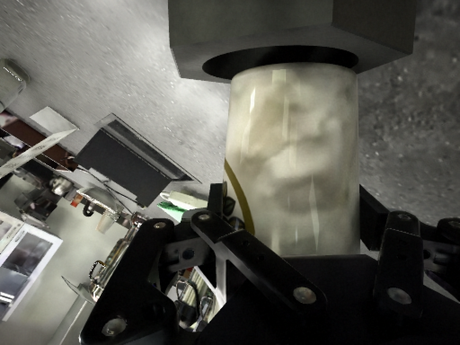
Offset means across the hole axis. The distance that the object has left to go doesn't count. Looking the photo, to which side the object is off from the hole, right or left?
Right

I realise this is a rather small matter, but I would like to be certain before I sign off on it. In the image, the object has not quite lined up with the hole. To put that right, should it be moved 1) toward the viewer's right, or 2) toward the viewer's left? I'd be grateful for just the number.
2

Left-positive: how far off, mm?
-7.6 mm

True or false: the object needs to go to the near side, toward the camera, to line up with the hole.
True

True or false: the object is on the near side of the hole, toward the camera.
False
